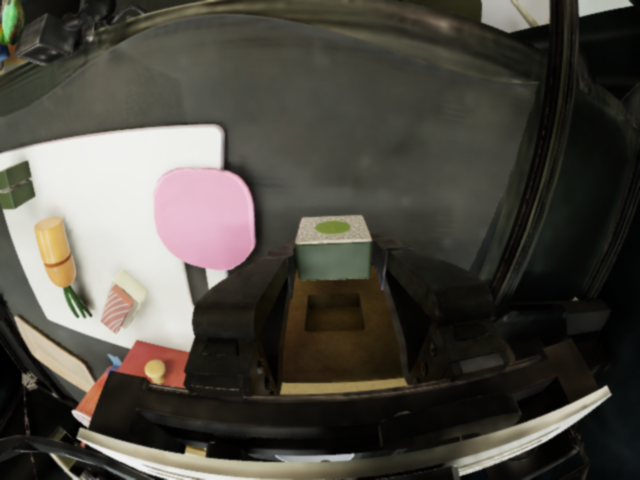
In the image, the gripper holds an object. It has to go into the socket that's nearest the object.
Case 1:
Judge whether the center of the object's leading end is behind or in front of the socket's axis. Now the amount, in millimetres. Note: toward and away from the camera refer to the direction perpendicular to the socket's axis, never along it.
in front, 8.7 mm
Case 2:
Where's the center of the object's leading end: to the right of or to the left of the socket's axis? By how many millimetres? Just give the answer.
right, 1.0 mm
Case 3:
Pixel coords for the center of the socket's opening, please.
(334, 311)
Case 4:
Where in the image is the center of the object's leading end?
(333, 261)
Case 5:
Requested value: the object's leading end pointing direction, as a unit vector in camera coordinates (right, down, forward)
[0.05, 0.88, 0.47]
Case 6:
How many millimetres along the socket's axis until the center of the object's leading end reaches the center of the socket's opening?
46.1 mm
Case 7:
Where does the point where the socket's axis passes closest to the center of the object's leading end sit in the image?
(331, 253)
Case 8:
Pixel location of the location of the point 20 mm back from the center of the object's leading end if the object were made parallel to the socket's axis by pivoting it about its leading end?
(332, 229)
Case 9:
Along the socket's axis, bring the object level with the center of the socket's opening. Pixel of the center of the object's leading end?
(335, 320)
